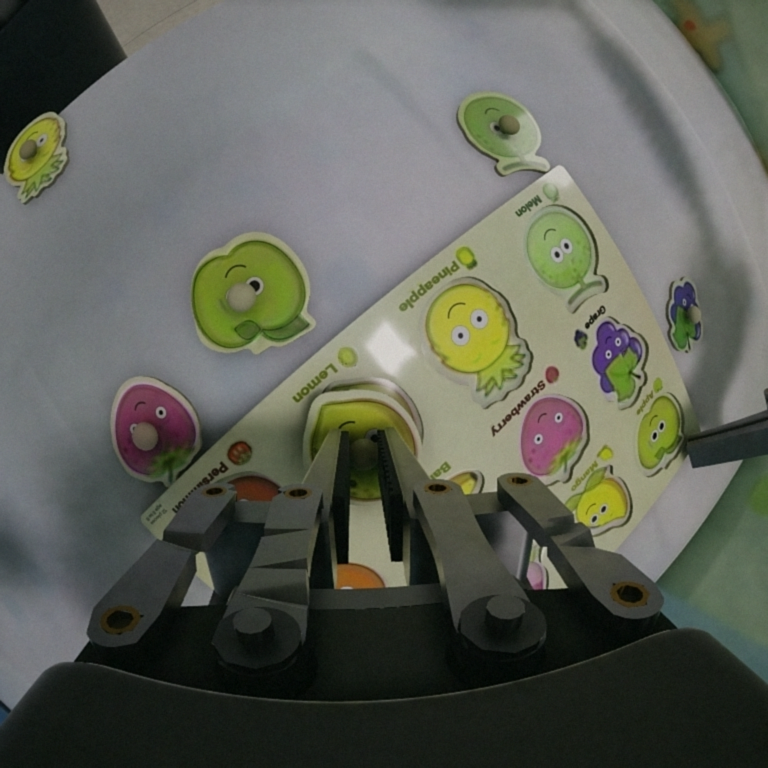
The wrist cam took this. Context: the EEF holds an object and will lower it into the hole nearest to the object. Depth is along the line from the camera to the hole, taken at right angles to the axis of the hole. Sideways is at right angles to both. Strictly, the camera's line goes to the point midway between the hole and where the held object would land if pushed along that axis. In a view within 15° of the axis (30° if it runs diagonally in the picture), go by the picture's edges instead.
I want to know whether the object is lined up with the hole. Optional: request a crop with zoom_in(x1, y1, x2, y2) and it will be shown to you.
zoom_in(240, 340, 500, 600)
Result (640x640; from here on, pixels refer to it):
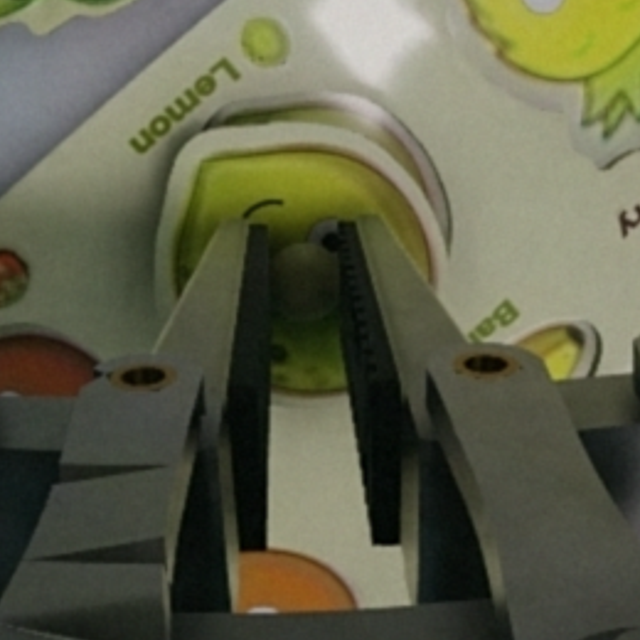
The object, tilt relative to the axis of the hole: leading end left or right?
right
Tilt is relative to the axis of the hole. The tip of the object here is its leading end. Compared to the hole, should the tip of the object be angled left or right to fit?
Left.
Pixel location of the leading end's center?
[301, 267]
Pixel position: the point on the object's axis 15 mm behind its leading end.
[303, 293]
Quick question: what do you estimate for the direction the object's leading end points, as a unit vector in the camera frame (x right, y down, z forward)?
[-0.08, -0.11, 0.99]
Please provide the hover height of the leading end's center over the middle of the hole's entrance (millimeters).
12 mm
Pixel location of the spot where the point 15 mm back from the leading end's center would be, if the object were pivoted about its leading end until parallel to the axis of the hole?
[314, 290]
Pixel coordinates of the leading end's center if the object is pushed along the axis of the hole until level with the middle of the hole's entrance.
[292, 250]
